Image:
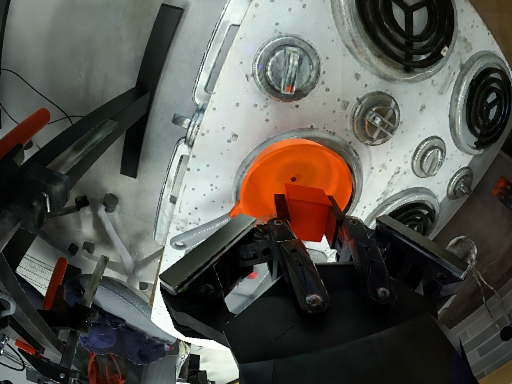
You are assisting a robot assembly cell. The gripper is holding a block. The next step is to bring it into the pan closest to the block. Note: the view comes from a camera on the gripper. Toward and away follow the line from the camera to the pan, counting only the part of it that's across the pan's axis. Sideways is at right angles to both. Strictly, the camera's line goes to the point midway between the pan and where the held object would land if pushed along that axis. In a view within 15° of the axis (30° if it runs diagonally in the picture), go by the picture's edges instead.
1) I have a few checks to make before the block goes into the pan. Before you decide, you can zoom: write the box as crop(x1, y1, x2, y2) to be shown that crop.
crop(190, 80, 390, 280)
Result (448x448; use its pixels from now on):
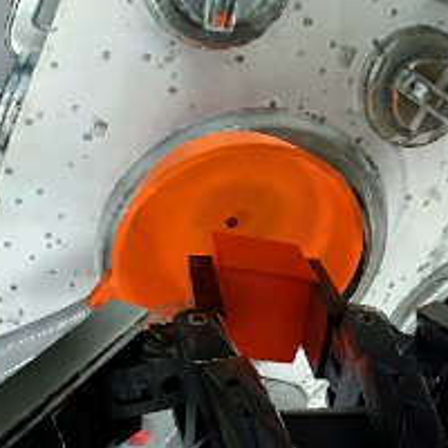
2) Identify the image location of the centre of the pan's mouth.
[242, 262]
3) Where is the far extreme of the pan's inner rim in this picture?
[268, 340]
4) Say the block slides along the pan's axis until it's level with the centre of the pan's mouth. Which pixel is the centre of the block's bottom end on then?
[241, 262]
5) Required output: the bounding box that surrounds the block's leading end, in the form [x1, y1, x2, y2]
[193, 228, 299, 319]
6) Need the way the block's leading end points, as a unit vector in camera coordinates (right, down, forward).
[0.02, -0.39, 0.92]
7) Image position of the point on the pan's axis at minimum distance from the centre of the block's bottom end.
[246, 275]
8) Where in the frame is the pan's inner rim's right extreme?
[354, 221]
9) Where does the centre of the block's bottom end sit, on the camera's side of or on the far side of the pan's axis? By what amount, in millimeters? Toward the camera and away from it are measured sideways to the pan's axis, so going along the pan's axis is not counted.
0 mm
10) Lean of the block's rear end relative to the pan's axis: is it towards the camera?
yes
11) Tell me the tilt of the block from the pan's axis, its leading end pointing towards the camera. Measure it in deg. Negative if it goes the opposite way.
-13.3
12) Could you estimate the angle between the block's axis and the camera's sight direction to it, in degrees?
27.3°
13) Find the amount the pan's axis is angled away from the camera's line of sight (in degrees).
39.0°
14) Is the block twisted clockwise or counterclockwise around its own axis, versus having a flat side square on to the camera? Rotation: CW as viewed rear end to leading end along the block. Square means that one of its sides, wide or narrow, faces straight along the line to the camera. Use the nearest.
clockwise
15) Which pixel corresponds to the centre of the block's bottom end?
[245, 276]
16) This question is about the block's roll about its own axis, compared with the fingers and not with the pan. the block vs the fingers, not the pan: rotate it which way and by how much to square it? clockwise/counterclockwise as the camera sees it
counterclockwise, 8.3°
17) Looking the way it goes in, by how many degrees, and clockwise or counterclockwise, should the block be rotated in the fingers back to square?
It should be rotated 8.3° counterclockwise back to square.
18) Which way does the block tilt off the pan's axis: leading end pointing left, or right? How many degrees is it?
right, 0.4°
